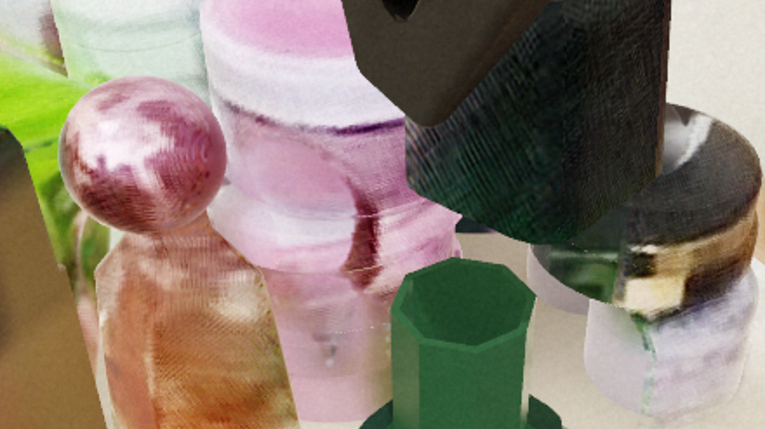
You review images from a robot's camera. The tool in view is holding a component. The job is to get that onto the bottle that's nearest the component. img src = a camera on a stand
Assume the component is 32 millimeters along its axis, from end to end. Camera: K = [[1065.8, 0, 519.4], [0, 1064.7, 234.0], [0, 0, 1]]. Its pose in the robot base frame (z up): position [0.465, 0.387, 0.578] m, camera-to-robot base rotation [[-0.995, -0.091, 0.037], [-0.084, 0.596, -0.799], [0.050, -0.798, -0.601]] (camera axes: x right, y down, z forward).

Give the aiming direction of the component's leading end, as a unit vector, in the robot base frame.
[-0.05, 0.05, -1.00]

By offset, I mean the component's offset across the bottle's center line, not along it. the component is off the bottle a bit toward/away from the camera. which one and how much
toward, 4 mm

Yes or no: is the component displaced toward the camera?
Yes

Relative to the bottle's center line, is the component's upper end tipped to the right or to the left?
left

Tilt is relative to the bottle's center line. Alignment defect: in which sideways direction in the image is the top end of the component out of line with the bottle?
Left

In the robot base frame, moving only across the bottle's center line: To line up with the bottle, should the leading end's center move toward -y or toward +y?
-y

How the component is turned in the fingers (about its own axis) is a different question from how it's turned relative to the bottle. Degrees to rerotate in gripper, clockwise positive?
+3°

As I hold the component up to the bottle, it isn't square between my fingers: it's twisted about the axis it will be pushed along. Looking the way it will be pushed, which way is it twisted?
Counterclockwise

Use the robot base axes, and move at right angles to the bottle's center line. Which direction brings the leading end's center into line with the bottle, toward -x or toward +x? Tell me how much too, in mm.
10 mm +x

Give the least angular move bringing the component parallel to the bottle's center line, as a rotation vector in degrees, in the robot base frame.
[-3, -3, 0]

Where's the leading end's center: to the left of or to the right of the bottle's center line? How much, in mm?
10 mm right

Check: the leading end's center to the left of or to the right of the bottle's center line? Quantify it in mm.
10 mm right

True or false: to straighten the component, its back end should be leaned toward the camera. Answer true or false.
true
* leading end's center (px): [534, 172]
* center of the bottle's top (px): [464, 302]
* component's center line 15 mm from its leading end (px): [536, 76]
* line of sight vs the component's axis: 60 deg
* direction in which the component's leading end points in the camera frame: [0.00, 0.83, 0.56]
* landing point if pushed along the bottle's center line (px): [524, 322]
